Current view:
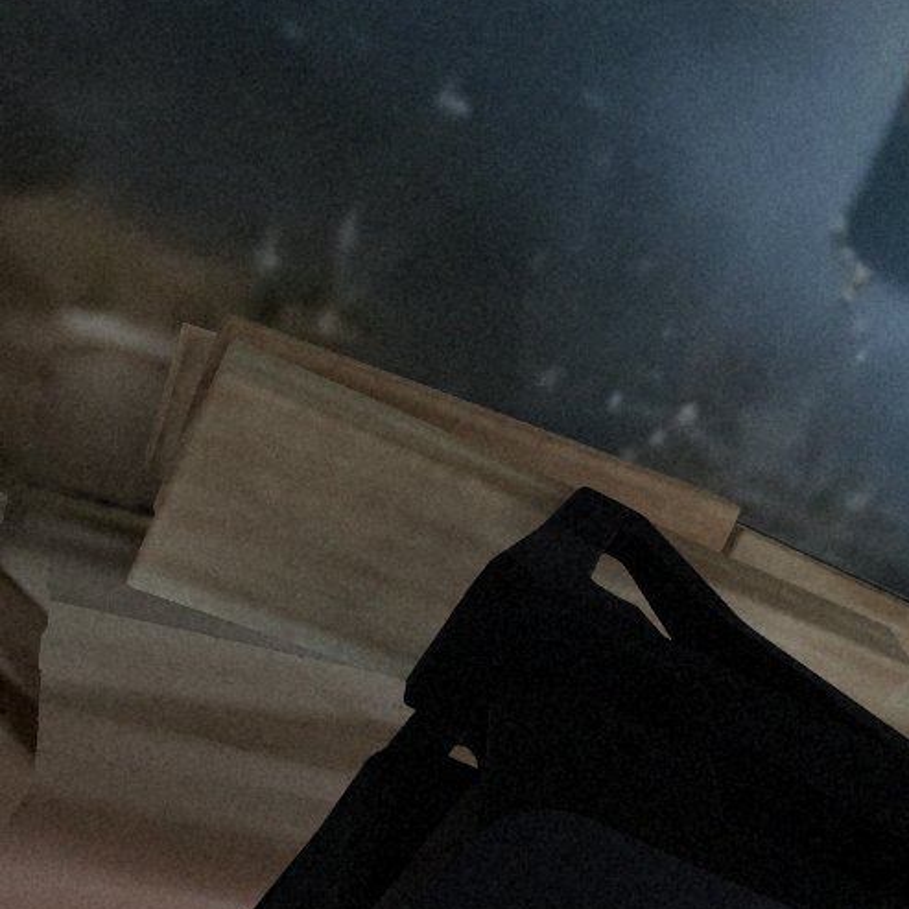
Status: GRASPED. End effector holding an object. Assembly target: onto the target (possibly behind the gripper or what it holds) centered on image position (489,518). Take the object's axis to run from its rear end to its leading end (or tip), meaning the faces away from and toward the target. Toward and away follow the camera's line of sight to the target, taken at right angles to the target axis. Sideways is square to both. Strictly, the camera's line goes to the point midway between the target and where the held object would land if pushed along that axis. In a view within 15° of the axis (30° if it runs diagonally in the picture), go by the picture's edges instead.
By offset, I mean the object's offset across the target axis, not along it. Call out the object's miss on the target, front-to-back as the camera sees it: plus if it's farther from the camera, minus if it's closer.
-6.3 mm
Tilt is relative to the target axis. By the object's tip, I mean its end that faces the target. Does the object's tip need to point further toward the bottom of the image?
Yes
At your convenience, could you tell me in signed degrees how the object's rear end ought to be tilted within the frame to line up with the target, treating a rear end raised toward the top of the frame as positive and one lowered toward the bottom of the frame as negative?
+22°
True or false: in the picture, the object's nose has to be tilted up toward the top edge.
False
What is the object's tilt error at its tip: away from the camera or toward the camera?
The tip is off by 3° away from the camera.
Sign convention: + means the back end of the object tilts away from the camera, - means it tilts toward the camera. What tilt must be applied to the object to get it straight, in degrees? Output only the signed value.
+3
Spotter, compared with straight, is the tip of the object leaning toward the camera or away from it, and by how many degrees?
Away from the camera, 3°
